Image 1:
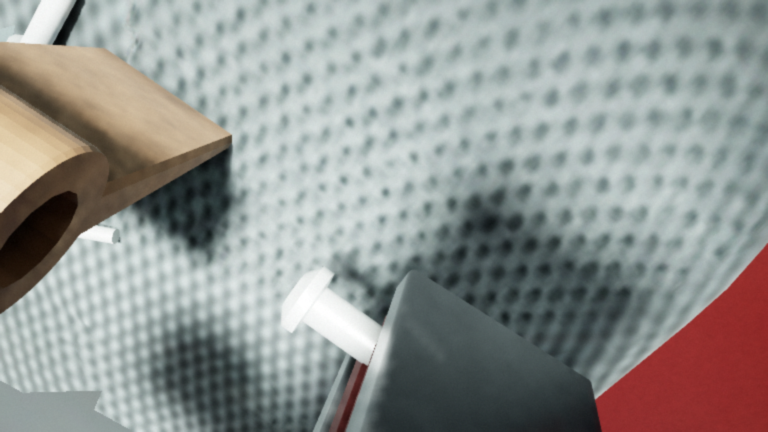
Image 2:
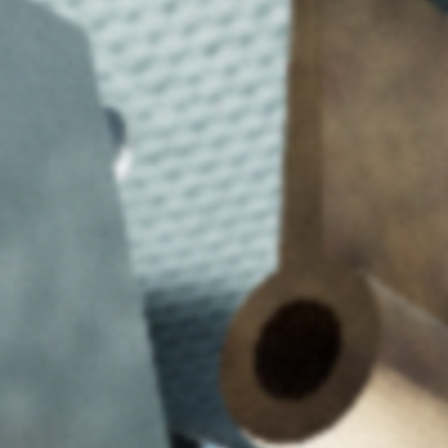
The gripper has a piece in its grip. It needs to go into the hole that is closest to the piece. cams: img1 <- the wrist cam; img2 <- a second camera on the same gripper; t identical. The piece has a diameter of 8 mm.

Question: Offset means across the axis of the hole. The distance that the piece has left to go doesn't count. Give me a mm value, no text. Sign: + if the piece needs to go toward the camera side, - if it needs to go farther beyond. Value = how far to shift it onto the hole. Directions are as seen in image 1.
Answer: 8

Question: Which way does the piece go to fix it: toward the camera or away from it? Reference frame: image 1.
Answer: Toward the camera, 8 mm.

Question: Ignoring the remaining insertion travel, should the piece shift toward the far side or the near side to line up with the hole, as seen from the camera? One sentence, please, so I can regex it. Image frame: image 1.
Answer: It should shift toward the near side.

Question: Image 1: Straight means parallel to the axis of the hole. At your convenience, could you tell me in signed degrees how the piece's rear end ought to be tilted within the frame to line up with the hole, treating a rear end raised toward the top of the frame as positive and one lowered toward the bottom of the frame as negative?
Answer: +3°

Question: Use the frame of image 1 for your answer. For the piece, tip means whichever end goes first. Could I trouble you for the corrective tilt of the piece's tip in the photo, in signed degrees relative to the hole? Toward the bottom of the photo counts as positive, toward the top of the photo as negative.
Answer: +3°

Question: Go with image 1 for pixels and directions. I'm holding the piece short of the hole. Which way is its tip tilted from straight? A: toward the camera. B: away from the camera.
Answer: B

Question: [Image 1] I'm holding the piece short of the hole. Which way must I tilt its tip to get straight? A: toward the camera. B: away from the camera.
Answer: A

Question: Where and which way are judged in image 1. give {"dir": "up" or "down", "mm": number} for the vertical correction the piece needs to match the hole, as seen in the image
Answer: {"dir": "down", "mm": 9}

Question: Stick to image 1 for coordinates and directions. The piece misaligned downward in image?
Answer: No

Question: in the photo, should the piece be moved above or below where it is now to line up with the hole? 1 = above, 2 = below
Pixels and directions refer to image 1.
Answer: 2
